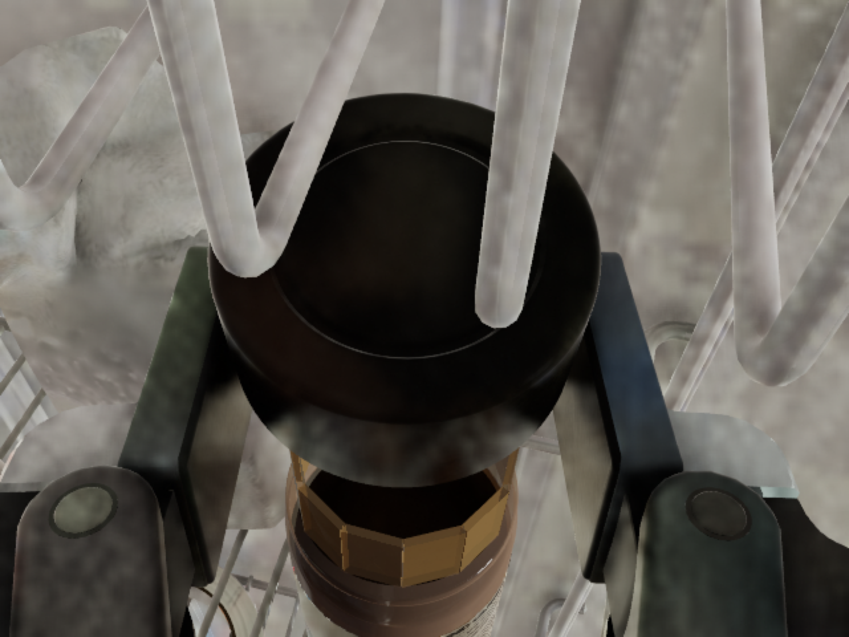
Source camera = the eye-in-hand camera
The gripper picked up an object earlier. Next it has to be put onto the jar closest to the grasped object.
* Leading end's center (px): (404, 322)
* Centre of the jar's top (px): (404, 437)
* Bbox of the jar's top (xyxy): [289, 344, 519, 544]
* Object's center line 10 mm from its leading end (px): (406, 280)
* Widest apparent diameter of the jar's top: 231 px
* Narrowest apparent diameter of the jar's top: 199 px
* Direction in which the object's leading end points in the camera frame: [-0.04, 0.51, 0.86]
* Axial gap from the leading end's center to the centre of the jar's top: 36.6 mm
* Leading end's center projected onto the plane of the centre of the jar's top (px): (400, 461)
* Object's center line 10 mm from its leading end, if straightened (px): (406, 271)
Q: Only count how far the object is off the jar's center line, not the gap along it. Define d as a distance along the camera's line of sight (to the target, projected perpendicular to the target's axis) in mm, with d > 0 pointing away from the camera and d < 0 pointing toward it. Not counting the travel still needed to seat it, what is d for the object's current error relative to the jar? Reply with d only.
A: -4.7
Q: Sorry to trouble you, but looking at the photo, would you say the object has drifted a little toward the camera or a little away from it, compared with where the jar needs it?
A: toward
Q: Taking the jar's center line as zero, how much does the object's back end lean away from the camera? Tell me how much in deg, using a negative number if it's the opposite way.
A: -7.9
